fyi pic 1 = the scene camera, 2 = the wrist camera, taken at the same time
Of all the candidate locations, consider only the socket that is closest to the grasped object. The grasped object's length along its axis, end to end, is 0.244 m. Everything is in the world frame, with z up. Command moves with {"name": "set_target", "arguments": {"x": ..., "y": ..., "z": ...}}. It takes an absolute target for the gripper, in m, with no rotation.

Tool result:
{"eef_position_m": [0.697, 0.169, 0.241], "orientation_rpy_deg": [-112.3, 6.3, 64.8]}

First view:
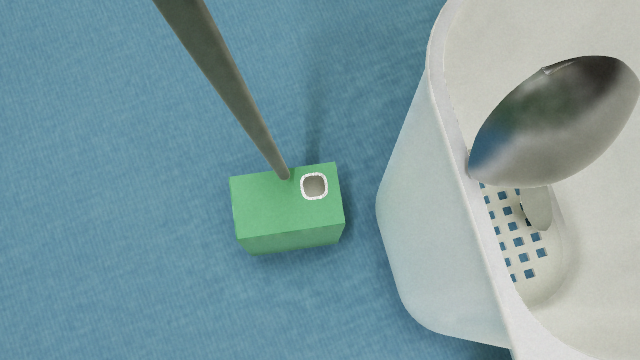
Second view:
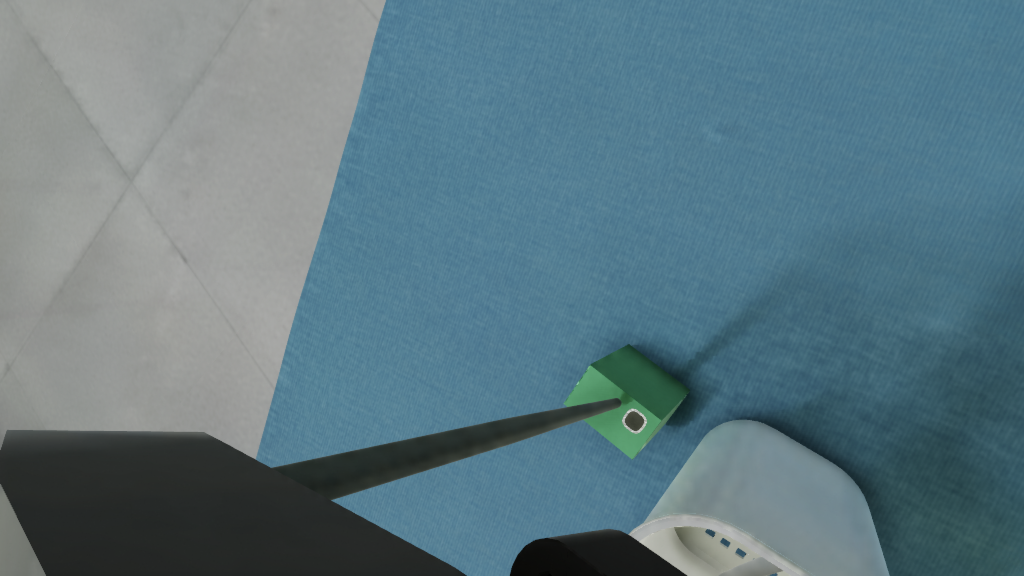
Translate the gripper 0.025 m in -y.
{"name": "set_target", "arguments": {"x": 0.697, "y": 0.144, "z": 0.241}}
